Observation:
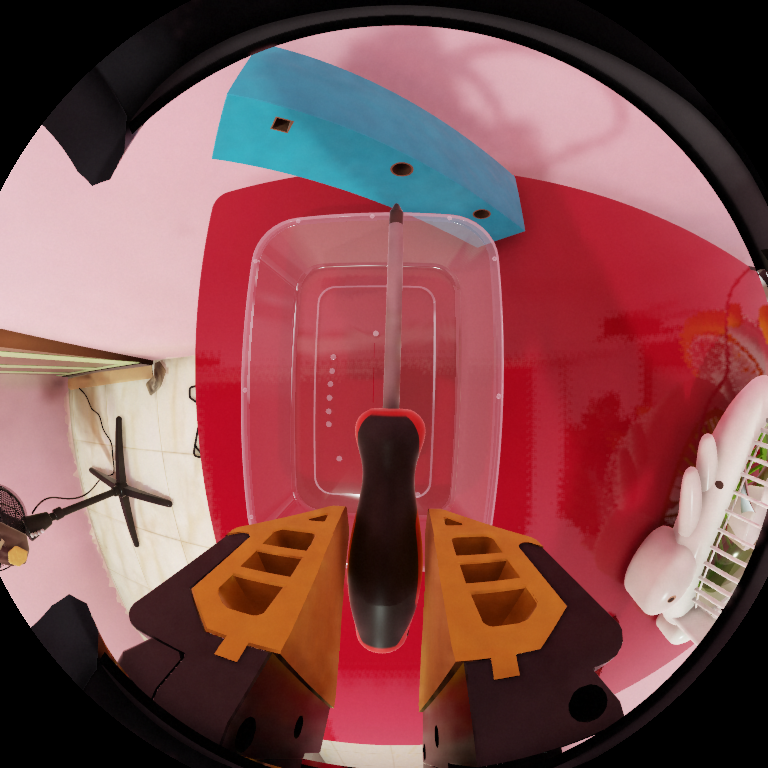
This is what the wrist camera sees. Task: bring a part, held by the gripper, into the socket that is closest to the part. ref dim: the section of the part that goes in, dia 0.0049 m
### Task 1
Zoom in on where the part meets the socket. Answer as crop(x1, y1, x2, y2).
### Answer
crop(330, 110, 510, 290)
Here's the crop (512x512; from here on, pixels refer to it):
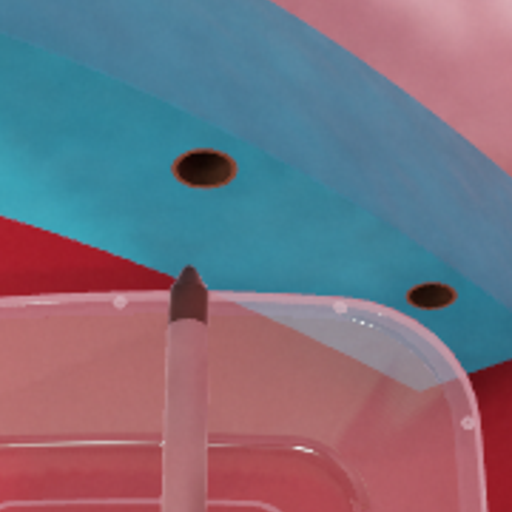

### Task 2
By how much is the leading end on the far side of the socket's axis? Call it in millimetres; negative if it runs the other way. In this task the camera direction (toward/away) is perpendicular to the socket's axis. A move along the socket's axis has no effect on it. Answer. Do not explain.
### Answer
-6.7

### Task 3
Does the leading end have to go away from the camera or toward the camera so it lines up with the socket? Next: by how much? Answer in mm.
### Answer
Away, 6.7 mm

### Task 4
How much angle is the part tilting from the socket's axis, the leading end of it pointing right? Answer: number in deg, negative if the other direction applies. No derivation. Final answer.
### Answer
1
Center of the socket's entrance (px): x=204, y=169
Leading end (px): x=189, y=267
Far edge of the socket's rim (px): x=204, y=185
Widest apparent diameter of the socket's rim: 55 px
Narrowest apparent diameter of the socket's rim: 34 px
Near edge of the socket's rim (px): x=204, y=151
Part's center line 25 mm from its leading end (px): x=184, y=449
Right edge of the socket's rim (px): x=232, y=170
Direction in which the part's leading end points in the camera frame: [0.03, -1.00, 0.02]
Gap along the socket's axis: 22.8 mm
